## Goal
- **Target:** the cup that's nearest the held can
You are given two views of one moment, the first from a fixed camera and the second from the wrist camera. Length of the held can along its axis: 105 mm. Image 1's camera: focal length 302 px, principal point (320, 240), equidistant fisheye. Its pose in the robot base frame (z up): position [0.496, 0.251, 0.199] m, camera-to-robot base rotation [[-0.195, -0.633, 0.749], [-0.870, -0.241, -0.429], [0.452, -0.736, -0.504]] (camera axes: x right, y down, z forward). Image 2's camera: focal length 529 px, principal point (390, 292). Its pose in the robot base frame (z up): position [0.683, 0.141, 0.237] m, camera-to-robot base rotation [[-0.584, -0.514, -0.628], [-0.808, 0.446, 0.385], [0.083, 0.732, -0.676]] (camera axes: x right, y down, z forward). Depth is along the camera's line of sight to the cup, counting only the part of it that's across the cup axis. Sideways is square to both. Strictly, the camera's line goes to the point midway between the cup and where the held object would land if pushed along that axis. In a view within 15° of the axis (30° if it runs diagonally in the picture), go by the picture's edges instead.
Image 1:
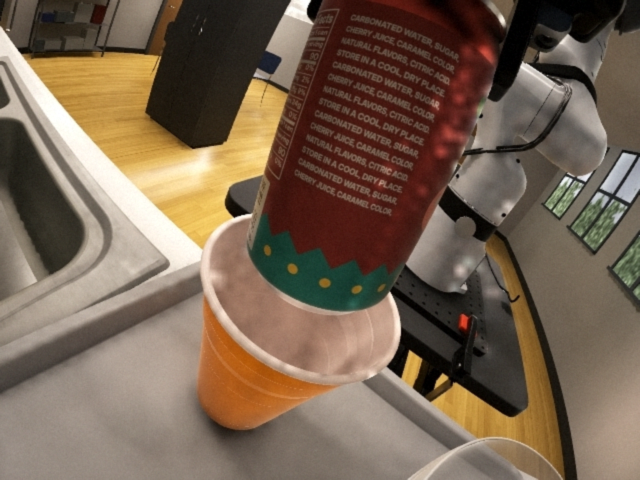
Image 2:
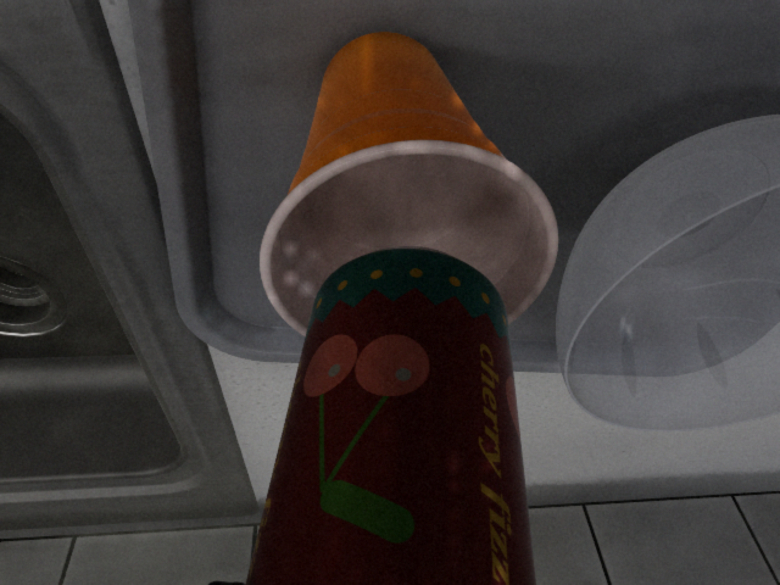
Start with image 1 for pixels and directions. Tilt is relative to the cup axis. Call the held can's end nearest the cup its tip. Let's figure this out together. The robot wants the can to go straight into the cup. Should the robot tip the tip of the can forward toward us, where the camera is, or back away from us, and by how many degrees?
Back away from us, 2 degrees.
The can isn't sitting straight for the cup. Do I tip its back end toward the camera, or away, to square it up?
Toward
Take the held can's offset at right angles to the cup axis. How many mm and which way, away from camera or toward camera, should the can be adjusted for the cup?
4.4 mm away from the camera.
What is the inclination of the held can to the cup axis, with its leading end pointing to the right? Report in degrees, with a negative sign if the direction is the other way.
9
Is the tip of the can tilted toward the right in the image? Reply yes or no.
yes
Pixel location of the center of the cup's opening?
(311, 281)
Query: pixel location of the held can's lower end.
(314, 273)
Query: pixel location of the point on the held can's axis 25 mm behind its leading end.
(336, 217)
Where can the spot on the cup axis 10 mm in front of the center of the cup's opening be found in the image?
(322, 264)
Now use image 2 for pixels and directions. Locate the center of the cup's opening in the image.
(410, 274)
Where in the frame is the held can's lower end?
(410, 301)
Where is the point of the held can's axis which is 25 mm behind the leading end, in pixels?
(405, 368)
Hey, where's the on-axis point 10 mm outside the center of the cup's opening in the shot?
(414, 298)
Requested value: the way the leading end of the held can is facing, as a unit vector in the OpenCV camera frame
[0.08, -0.71, 0.70]
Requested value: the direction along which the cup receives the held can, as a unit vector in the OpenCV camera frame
[-0.08, -0.73, 0.68]
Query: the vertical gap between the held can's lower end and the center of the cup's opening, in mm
7.3
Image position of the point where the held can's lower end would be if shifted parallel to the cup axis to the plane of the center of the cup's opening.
(407, 284)
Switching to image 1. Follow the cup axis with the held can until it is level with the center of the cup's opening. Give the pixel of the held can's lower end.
(306, 285)
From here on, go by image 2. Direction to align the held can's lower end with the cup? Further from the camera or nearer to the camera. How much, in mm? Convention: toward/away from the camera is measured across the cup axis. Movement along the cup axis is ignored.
4.3 mm nearer
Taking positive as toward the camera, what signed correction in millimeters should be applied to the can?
+4.3 mm
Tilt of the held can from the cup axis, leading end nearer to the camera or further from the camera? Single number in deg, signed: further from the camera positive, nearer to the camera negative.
3
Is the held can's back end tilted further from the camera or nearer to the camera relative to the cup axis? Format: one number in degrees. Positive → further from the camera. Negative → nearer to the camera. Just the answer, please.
-3
